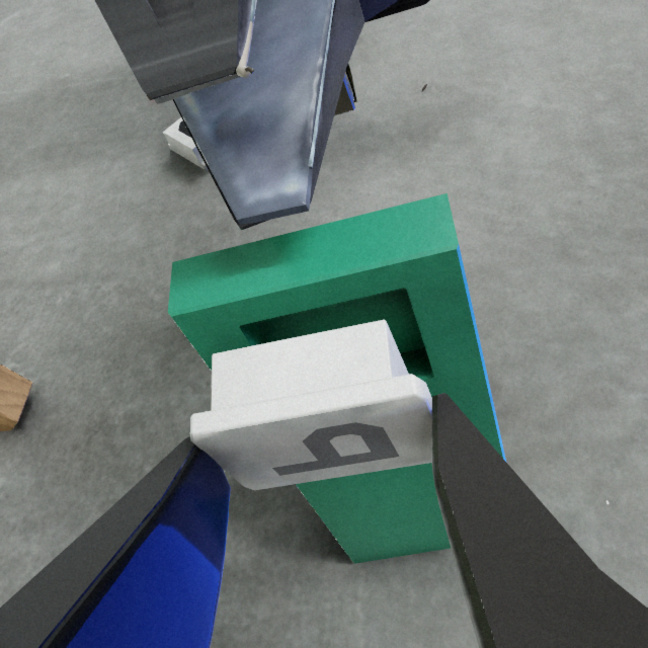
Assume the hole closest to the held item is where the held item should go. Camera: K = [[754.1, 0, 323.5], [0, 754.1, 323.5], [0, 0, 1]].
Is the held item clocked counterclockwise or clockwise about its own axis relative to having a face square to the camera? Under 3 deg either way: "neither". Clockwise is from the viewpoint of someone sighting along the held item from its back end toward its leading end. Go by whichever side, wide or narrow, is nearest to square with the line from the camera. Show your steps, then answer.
Across its leading end, its midline runs from [242, 389] to [403, 358]
Square to the camera, that would run from [237, 379] to [404, 369]
So it's rolled about 15° counterclockwise
Answer: Counterclockwise

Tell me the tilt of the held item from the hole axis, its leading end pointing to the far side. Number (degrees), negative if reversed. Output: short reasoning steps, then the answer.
If it were straight, the held item would be seen about 56° from end-on
It's seen about 62° from end-on
Its back end leans 62 - 56 = 6° to the far side, so its leading end points to the near side
Answer: -6

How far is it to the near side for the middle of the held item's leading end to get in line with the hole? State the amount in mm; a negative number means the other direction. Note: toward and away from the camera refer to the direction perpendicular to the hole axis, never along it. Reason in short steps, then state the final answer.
Leading end at [320, 374], hole at [342, 353]
Gap along the axis ≈ 13.5 mm
Pushed straight in, it lands at [316, 299]
Its miss has a component of 55.8 px to the near side
Scale that way ≈ 3.93 px/mm
Offset = 55.8 / 3.93 = 14.2 mm
Answer: -14.2

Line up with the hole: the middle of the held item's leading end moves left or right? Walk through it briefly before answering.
Leading end at [320, 374], hole at [342, 353]
Gap along the axis ≈ 13.5 mm
Pushed straight in, it lands at [316, 299]
Its miss has a component of 22.0 px left
Scale that way ≈ 6.42 px/mm
Offset = 22.0 / 6.42 = 3.4 mm
Answer: Right

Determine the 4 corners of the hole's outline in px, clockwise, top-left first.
[238, 325], [405, 287], [434, 377], [290, 407]

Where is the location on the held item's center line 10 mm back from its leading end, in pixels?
[325, 442]

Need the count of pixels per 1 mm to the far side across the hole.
3.6

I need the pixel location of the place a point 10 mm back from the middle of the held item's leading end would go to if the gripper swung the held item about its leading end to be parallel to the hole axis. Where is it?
[325, 438]

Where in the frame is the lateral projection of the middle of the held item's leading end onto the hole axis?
[348, 425]

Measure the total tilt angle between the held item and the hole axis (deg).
6 deg
